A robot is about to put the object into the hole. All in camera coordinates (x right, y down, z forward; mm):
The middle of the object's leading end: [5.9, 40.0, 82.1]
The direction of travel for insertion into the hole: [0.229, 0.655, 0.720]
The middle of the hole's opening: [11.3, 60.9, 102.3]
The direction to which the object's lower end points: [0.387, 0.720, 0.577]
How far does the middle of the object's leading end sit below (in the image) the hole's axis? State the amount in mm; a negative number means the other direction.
-1.9
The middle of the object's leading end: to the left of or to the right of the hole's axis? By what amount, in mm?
1.4 mm right
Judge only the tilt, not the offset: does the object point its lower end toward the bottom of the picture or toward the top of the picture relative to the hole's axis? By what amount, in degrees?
8° down
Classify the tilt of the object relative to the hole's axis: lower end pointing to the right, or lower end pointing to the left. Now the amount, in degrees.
10° right
